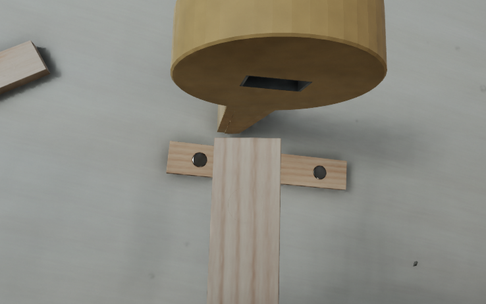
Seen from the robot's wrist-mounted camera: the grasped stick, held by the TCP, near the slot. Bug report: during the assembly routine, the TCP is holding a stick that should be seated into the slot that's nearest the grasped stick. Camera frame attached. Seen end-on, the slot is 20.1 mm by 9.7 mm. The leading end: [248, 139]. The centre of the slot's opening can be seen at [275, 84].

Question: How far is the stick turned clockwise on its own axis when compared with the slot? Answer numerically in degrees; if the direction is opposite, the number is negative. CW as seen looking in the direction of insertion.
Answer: -18
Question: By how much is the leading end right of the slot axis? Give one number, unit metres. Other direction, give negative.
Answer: -0.008
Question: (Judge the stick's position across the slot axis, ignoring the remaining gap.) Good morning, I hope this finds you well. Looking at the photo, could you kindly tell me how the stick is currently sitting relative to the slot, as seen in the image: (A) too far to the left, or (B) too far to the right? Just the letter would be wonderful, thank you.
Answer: A
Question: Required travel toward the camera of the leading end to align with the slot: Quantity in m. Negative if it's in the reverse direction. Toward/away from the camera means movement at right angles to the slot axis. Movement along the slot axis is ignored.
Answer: -0.019
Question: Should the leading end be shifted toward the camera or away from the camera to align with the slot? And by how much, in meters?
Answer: 0.019 m away
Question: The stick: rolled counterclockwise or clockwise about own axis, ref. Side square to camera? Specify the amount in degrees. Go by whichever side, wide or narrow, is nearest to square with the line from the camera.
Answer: 5° counterclockwise
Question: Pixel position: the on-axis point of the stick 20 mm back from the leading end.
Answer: [245, 215]
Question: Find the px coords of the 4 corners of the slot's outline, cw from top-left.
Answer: [249, 76], [309, 82], [298, 91], [242, 85]
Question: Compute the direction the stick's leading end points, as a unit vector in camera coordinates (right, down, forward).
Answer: [0.04, -0.99, 0.16]
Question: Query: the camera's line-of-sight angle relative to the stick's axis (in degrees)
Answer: 79
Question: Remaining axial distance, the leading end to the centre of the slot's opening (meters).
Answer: 0.022 m
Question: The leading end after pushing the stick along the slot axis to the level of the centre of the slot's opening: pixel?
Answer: [250, 61]
